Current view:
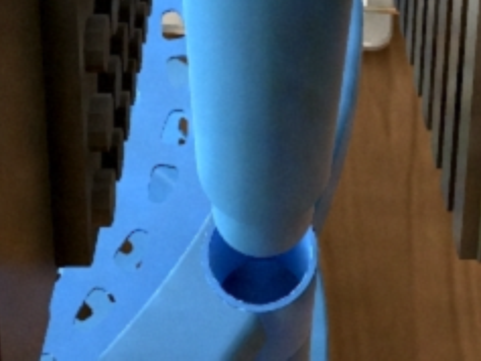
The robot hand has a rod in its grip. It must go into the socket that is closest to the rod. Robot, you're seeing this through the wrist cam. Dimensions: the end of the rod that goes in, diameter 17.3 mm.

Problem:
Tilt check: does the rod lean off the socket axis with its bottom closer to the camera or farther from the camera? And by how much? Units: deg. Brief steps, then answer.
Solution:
Bottom at [263, 206]
50 mm back along its center line: [266, 56]
If it were straight, that would be at [261, 38]
The difference has a component of 18.3 px closer to the camera
At about 6.29 px/mm, that's 18.3 / 6.29 = 2.9 mm
Its rear end leans asin(2.9 / 50) = 3° that way, so its bottom points farther from the camera
Answer: 3° farther
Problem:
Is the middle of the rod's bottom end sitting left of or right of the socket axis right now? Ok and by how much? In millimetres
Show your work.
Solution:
Bottom at [263, 206], socket at [260, 251]
Gap along the axis ≈ 30.5 mm
Pushed straight in, it lands at [264, 281]
Its miss has a component of 3.8 px right
Scale that way ≈ 5.24 px/mm
Offset = 3.8 / 5.24 = 0.7 mm
Answer: 0.7 mm right
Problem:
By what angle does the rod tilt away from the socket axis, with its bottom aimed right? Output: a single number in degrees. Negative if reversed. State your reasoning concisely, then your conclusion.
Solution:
Bottom at [263, 206]
50 mm back along its center line: [266, 56]
If it were straight, that would be at [261, 38]
The difference has a component of 5.0 px right
At about 7.3 px/mm, that's 5.0 / 7.3 = 0.7 mm
Its rear end leans asin(0.7 / 50) = 1° that way, so its bottom points left
Answer: -1
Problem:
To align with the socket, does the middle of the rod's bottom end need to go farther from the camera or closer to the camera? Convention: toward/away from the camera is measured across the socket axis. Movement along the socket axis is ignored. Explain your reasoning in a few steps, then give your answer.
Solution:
Bottom at [263, 206], socket at [260, 251]
Gap along the axis ≈ 30.5 mm
Pushed straight in, it lands at [264, 281]
Its miss has a component of 30.3 px closer to the camera
Scale that way ≈ 5.3 px/mm
Offset = 30.3 / 5.3 = 5.7 mm
Answer: farther
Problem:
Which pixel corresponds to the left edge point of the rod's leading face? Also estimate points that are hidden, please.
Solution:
[212, 208]
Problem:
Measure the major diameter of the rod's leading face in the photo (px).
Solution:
102
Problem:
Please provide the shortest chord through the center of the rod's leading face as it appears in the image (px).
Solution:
100
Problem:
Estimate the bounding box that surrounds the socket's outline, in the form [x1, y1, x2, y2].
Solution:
[209, 202, 310, 303]
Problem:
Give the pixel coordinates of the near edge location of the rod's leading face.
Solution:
[264, 258]
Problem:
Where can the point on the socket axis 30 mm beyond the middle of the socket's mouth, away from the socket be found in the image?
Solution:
[258, 176]
